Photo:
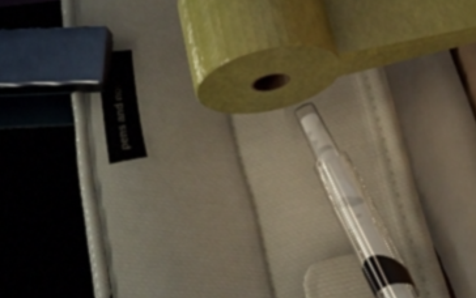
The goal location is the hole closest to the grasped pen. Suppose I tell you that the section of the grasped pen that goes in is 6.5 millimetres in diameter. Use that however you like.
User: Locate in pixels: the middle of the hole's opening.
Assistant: (270, 82)

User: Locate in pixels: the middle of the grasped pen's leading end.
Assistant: (303, 107)

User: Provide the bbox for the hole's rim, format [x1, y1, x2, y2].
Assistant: [253, 74, 287, 90]

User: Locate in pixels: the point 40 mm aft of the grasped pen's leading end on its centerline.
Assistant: (372, 245)

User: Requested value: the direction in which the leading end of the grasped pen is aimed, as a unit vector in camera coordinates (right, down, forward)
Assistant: [-0.43, -0.86, 0.26]

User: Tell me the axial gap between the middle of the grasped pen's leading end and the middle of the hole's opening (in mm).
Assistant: 6.0 mm

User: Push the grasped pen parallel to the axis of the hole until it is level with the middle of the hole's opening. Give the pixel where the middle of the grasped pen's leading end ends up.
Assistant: (298, 86)

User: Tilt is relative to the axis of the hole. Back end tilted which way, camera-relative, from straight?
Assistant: Away from the camera.

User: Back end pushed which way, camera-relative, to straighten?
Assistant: Toward the camera.

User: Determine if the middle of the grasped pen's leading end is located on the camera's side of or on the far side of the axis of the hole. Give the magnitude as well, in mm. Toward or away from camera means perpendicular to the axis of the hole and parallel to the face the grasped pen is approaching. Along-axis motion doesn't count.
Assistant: far side, 6.4 mm

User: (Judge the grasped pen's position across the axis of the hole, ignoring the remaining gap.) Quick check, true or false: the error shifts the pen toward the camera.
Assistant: False

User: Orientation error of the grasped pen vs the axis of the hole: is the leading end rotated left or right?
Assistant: left

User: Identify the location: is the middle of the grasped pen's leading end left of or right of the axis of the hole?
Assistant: right

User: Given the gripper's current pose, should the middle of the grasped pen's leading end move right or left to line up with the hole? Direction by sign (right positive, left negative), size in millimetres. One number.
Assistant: -6.7
